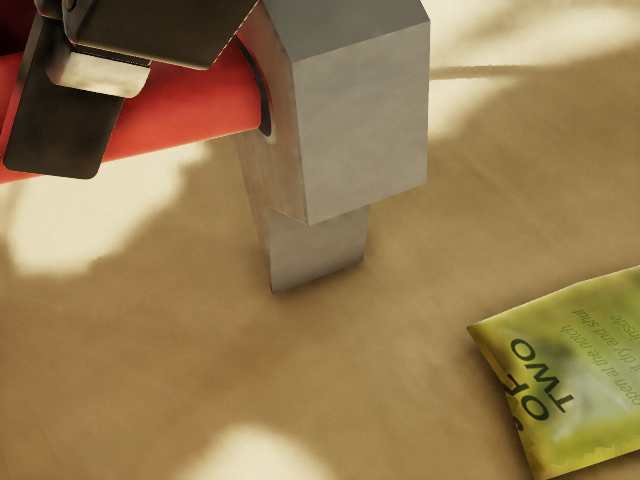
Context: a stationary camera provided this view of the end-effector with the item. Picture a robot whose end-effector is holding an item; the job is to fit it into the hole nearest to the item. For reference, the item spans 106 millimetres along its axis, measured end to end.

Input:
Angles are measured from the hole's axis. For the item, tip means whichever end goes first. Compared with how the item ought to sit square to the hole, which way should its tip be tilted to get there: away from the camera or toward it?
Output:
Toward it
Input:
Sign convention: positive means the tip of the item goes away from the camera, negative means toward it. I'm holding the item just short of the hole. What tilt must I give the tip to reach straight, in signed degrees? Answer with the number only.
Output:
-3.5
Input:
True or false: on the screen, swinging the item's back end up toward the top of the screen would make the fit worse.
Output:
True
